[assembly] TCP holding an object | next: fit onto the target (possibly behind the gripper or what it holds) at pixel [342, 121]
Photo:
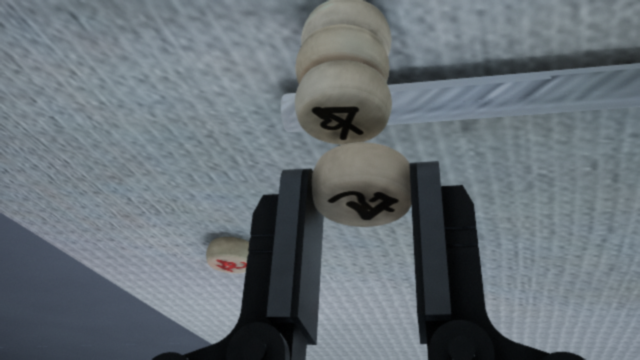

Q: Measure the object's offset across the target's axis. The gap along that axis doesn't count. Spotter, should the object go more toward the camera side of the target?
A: Yes
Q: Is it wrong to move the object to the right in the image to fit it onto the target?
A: Yes
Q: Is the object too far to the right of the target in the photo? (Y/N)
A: Y
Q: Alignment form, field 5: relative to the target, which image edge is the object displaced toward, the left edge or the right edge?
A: Right edge
